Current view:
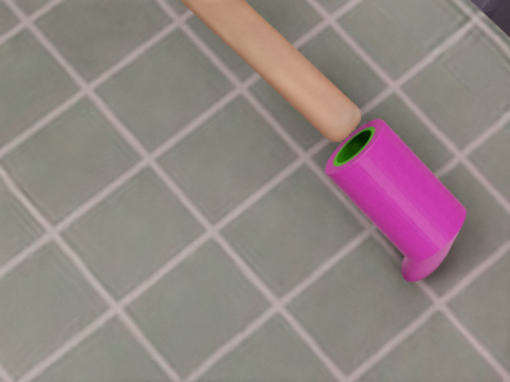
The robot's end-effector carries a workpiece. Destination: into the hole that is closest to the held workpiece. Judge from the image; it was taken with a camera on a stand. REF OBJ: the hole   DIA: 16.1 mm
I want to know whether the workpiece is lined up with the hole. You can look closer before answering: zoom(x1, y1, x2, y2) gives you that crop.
zoom(220, 20, 400, 200)
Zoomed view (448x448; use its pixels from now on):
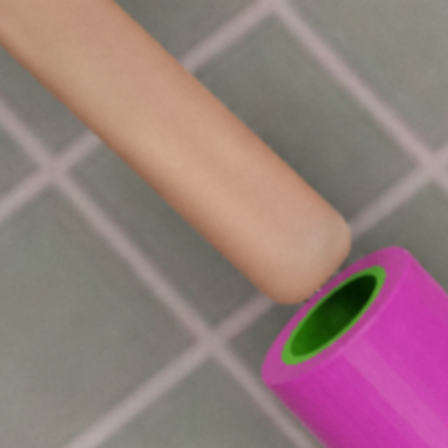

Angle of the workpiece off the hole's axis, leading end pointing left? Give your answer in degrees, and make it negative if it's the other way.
-3.4

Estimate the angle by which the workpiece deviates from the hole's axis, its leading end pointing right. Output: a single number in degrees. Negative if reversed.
3.4

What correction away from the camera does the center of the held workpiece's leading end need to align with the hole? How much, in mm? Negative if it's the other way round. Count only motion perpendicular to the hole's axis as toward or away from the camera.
6.8

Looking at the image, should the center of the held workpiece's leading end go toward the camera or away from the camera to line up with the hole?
Away

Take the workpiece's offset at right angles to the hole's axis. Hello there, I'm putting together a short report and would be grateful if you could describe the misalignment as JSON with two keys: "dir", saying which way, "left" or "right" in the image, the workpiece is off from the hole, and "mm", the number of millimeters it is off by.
{"dir": "right", "mm": 2.9}

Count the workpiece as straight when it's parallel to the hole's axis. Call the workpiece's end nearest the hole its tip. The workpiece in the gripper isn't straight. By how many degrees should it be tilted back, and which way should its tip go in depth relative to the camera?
9.4°, tip away from the camera

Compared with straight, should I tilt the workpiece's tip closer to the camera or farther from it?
Farther from the camera.

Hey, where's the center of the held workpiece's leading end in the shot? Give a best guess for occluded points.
[325, 276]

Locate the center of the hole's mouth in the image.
[333, 315]

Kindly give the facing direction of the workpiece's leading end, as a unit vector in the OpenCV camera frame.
[0.73, 0.68, 0.11]

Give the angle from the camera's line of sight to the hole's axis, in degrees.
72.7°

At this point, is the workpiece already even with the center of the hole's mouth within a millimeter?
No

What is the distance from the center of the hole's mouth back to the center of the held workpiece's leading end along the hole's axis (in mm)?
7.1 mm

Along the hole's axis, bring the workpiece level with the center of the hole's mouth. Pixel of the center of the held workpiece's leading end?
[358, 311]

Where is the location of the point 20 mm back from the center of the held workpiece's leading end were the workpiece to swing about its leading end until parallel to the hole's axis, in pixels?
[229, 175]
